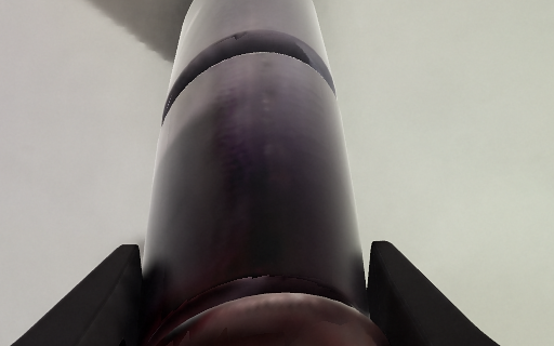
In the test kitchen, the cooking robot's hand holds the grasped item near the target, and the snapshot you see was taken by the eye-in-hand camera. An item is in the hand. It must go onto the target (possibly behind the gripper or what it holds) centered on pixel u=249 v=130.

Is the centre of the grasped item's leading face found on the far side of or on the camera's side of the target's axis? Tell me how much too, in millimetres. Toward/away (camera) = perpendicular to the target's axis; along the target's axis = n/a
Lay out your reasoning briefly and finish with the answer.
Leading end at (249, 150), target at (249, 130)
Gap along the axis ≈ 5.4 mm
Pushed straight on, it lands at (249, 136)
Its miss has a component of 6.8 px away from the camera
Scale that way ≈ 3.71 px/mm
Offset = 6.8 / 3.71 = 1.8 mm
Answer: 1.8 mm to the far side
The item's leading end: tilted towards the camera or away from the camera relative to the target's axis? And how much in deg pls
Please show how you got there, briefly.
If it were straight, the item would be seen about 34° from end-on
It's seen about 35° from end-on
Its tail end leans 35 - 34 = 1° away from the camera, so its leading end points towards the camera
Answer: 1° towards
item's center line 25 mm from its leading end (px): (250, 225)
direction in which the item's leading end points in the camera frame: [-0.09, -0.49, 0.87]
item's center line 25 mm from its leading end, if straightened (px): (250, 224)
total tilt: 1°
